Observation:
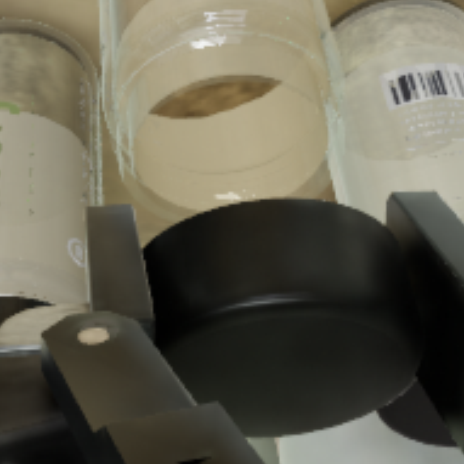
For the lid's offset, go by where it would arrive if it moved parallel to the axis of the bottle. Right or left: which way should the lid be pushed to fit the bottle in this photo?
It should be pushed to the left.
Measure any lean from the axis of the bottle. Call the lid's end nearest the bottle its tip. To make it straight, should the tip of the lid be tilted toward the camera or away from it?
The tip should be tilted 5.9° away from the camera.
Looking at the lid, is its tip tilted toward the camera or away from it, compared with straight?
toward
